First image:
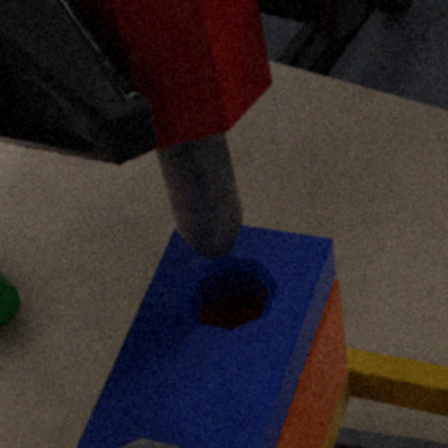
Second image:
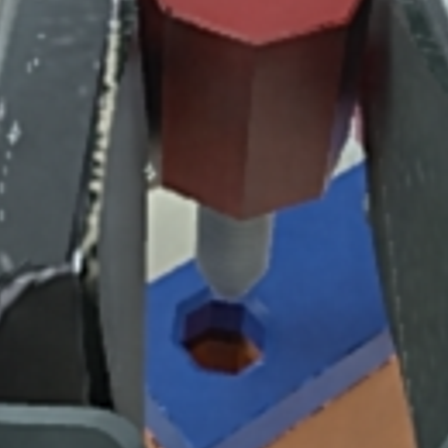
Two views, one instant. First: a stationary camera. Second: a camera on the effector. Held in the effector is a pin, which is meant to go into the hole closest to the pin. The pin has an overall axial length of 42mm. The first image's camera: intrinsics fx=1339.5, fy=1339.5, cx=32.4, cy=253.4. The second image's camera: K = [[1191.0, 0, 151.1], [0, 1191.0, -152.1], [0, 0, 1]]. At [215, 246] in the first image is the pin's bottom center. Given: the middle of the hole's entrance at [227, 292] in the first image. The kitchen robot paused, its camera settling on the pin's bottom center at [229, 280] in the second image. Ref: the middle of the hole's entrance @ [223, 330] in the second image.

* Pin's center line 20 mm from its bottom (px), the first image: [179, 100]
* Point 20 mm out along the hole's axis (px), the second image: [234, 192]
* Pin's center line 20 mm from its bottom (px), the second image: [240, 144]
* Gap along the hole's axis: 7.7 mm
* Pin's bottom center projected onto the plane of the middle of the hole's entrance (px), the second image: [225, 331]
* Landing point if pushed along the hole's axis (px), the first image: [225, 292]
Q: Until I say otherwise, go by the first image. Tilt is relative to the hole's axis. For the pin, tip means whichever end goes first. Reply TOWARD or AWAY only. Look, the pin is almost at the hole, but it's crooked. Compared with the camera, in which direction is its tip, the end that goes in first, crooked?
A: TOWARD
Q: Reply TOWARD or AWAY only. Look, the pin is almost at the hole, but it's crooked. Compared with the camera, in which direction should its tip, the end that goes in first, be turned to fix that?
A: AWAY
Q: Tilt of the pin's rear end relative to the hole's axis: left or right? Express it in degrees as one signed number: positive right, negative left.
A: -2
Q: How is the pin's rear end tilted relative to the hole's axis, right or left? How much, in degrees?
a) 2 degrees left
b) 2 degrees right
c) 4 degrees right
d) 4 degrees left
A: a
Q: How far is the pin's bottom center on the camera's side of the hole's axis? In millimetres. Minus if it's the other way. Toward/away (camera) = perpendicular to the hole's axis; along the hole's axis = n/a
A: 0.0
